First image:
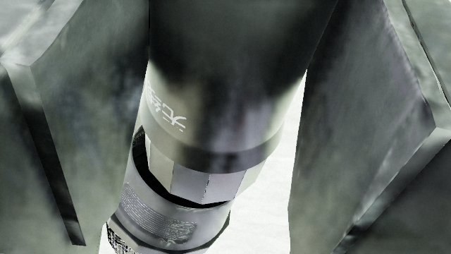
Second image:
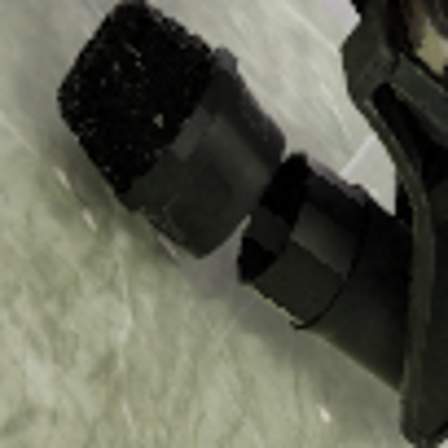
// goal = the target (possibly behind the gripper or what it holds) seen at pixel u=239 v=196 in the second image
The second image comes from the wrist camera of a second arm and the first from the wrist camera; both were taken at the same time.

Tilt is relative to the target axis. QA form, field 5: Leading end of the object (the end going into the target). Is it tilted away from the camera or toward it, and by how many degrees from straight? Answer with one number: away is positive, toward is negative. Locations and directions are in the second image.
-8°

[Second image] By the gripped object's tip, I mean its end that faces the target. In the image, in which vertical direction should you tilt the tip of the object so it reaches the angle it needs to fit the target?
Up

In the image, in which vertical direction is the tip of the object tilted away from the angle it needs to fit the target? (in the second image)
Down

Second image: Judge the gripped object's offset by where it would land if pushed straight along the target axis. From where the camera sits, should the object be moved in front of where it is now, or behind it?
behind

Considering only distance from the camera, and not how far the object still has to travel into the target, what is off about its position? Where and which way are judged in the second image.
It is too close to the camera

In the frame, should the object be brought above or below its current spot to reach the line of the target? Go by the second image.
Below

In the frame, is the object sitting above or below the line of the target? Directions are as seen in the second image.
Above

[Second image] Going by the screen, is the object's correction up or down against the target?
The correction is down on the screen.
